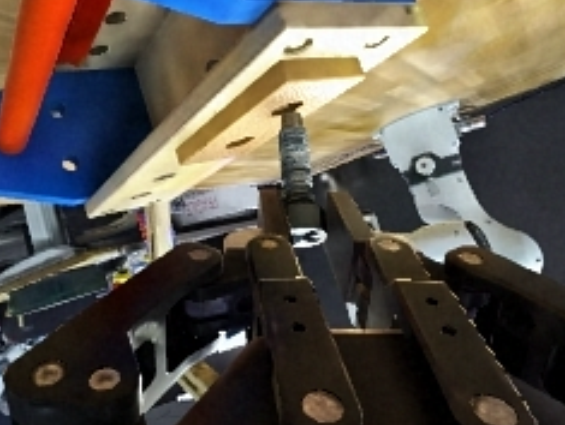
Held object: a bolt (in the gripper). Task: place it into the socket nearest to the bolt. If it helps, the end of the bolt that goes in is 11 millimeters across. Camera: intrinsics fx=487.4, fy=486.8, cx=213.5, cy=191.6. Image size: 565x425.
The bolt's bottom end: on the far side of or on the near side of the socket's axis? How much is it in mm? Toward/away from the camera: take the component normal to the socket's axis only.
Hard to tell from this view: probably between 10.0 mm to the near side and 6.0 mm to the far side. A closer look or another angle would help.

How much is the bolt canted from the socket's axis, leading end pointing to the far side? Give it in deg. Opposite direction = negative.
20.2

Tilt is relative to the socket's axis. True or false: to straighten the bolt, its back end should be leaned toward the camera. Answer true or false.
false

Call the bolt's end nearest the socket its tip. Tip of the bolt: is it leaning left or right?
Right.

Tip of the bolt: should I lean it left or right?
Left.
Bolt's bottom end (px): (291,116)
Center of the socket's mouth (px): (287,109)
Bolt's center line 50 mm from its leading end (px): (301,235)
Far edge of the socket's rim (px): (288,113)
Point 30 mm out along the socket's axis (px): (311,180)
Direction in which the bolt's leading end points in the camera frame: [-0.01, -0.91, 0.42]
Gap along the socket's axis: 3.1 mm
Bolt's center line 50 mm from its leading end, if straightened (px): (332,237)
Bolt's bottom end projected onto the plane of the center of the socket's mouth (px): (288,109)
